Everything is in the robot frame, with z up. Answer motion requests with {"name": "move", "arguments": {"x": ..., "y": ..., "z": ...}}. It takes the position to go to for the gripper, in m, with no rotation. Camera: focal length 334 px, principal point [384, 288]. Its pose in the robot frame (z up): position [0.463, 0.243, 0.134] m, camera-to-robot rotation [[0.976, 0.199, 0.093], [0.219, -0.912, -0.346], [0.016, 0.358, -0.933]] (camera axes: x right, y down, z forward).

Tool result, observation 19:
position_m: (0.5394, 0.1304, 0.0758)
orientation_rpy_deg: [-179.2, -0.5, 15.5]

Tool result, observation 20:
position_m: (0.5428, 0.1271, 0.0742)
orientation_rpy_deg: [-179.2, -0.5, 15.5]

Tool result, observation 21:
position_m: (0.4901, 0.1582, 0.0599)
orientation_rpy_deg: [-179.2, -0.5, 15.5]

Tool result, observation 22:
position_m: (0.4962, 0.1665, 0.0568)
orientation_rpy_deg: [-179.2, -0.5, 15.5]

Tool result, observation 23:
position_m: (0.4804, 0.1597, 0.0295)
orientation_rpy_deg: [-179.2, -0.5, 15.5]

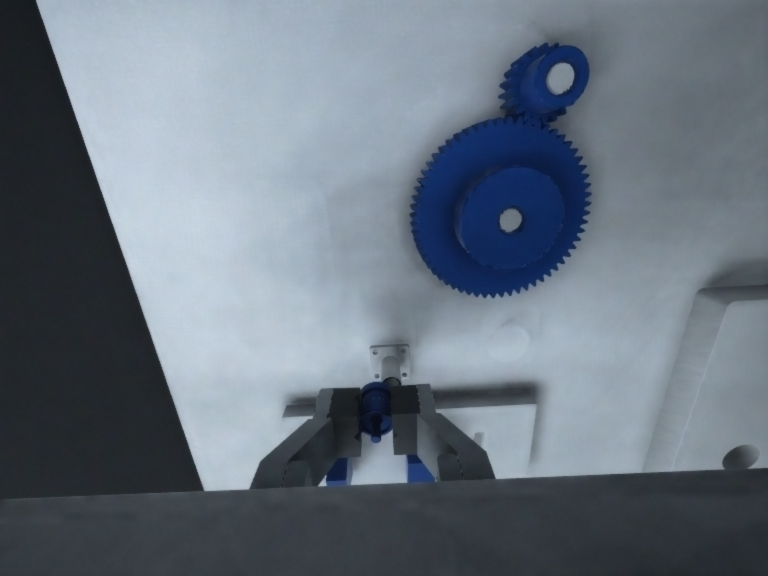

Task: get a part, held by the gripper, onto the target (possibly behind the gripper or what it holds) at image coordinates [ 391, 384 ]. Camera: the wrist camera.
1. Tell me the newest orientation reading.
[-179.2, -0.5, 15.5]

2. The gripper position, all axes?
(0.4804, 0.1597, 0.0295)

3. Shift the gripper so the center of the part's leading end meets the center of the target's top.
{"name": "move", "arguments": {"x": 0.4858, "y": 0.1624, "z": 0.0250}}
